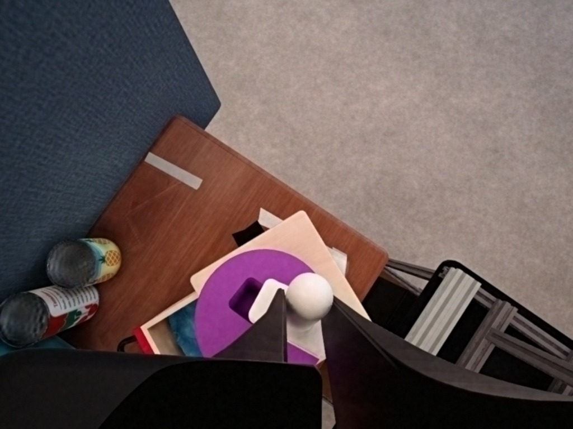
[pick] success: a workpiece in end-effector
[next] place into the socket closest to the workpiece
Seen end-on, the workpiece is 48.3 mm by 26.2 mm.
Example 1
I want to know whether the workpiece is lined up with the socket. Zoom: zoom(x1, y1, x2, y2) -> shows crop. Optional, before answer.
zoom(190, 219, 400, 429)
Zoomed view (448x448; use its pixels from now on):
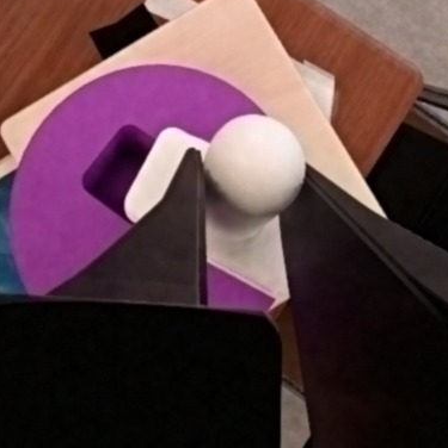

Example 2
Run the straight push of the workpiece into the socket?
Not yet. Tilt the workpiece's back end 3° toward the top of the picture, pivoting on its leading end. Turn it 8° clockwise, as seen from its back end. Move the workpiece 14.7 mm to the left and 15.0 mm toward the top of the picture. Then push it straight in.

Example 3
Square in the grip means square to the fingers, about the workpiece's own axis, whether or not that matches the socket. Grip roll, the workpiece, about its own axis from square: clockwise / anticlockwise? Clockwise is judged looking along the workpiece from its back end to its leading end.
Clockwise
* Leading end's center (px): (221, 211)
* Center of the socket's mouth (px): (160, 192)
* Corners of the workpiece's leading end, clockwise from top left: (164, 128), (320, 207), (287, 306), (118, 214)
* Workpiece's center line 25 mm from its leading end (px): (237, 188)
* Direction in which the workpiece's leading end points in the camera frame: [-0.12, 0.54, 0.83]
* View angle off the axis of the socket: 16°
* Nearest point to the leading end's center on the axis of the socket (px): (169, 153)
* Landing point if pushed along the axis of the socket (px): (203, 241)
